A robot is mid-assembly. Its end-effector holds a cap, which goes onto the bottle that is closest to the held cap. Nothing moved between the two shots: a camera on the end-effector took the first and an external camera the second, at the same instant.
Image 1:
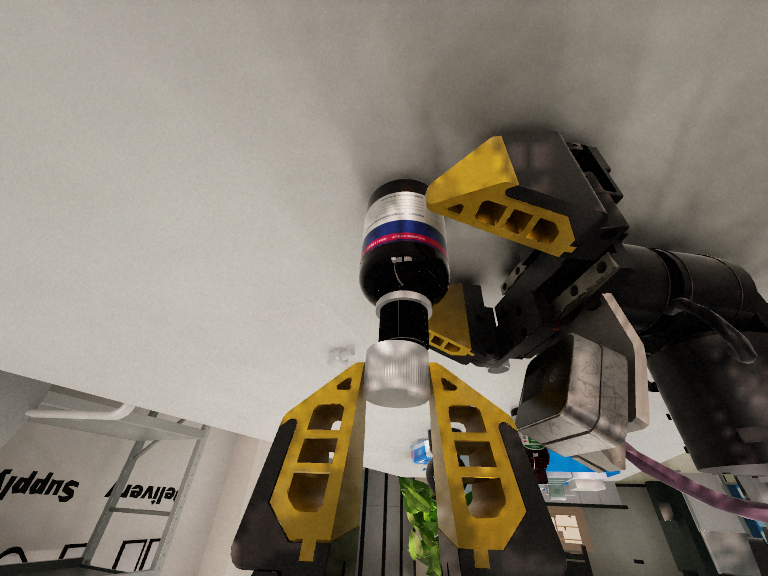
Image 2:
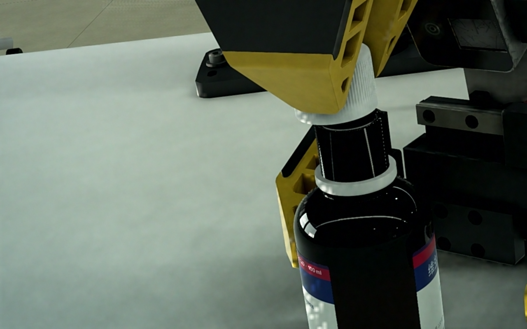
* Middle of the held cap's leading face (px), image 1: [397, 354]
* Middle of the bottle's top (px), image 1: [403, 347]
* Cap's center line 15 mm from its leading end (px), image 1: [396, 388]
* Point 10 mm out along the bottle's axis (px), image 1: [403, 368]
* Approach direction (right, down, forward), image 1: [0.04, -0.81, 0.58]
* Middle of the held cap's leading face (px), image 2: [336, 109]
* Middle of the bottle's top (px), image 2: [348, 118]
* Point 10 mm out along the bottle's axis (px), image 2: [344, 90]
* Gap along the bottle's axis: 4.5 mm
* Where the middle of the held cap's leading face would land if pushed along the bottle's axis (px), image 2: [338, 121]
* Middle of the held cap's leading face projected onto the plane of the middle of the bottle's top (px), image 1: [397, 344]
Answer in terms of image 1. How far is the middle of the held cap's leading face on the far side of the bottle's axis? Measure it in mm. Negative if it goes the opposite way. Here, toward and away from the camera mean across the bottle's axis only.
-2.4
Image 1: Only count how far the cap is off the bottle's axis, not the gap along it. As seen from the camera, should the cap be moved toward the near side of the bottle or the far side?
far
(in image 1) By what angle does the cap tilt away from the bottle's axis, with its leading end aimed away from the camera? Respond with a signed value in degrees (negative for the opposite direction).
1.0
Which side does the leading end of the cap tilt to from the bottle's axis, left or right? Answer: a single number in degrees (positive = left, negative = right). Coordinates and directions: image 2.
-0.9
